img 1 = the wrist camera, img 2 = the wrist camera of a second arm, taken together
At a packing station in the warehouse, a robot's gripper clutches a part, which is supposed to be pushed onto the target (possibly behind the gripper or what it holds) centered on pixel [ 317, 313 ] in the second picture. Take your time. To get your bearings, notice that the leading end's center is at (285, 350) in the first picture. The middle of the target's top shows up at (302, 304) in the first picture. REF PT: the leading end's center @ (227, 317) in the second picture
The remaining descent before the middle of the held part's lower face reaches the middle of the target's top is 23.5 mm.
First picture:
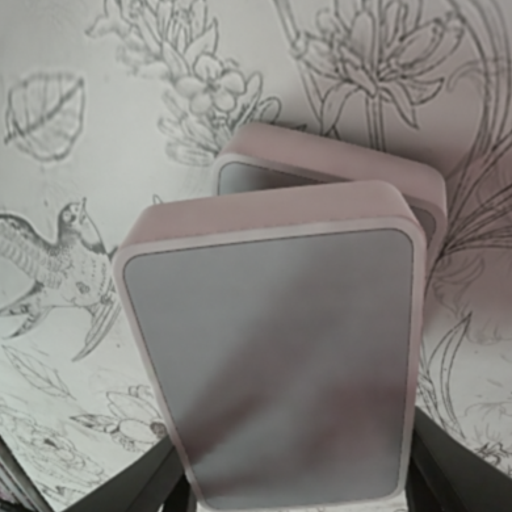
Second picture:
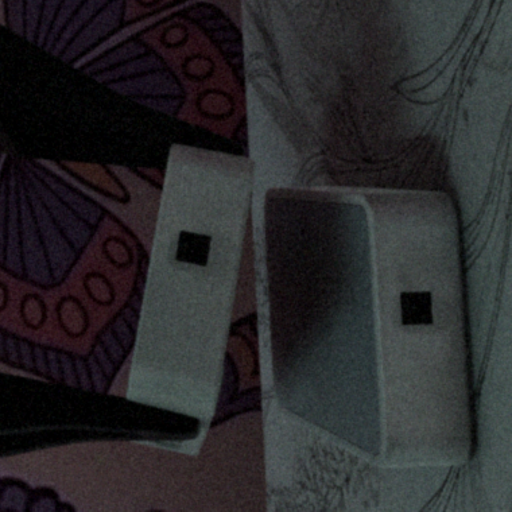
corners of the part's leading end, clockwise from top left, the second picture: (260, 153), (218, 413), (199, 459), (234, 242)
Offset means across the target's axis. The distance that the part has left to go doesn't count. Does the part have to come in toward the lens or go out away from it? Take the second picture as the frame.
in
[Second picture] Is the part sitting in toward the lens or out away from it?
out
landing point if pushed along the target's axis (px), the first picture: (302, 295)
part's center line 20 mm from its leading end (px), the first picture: (286, 400)
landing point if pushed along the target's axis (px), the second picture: (312, 315)
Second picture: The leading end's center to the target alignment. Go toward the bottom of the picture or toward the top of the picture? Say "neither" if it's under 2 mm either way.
neither
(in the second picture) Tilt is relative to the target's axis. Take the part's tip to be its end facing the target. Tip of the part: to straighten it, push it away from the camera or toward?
Away
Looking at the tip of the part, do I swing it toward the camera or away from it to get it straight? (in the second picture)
Away
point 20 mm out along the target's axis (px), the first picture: (288, 351)
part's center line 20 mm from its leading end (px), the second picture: (154, 302)
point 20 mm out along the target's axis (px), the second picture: (244, 316)
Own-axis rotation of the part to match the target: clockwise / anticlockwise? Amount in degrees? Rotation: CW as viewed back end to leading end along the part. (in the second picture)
clockwise, 15°
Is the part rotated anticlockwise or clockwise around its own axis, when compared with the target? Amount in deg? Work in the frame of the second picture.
anticlockwise, 15°
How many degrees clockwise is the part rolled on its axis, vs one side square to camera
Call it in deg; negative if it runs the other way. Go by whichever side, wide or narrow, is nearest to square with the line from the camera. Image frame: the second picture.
-11
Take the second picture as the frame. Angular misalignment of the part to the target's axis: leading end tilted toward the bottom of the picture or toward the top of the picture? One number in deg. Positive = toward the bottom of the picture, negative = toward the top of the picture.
14
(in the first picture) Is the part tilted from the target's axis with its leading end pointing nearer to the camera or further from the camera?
further
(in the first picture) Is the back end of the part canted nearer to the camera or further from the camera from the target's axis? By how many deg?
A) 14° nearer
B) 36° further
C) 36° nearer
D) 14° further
A
